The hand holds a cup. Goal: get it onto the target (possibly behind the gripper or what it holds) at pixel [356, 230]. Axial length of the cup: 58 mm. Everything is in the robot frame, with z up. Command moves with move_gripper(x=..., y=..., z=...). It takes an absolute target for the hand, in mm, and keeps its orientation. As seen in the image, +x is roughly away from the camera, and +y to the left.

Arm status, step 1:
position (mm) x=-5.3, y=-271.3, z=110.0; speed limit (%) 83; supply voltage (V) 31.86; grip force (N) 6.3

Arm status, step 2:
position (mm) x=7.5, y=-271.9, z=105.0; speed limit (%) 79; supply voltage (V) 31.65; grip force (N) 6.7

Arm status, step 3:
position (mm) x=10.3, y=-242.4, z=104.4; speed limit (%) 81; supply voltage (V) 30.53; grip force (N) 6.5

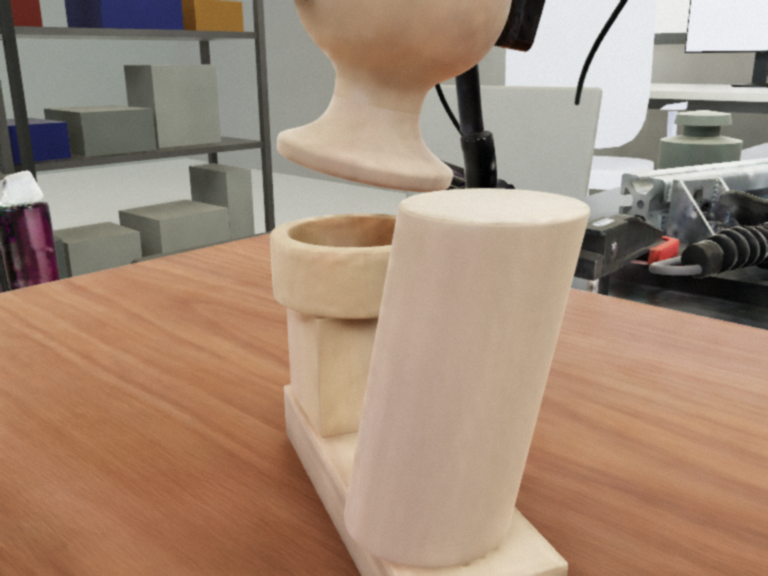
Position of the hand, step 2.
x=7.5, y=-271.9, z=105.0
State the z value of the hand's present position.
104.4 mm
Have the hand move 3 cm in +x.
move_gripper(x=40.3, y=-242.4, z=104.4)
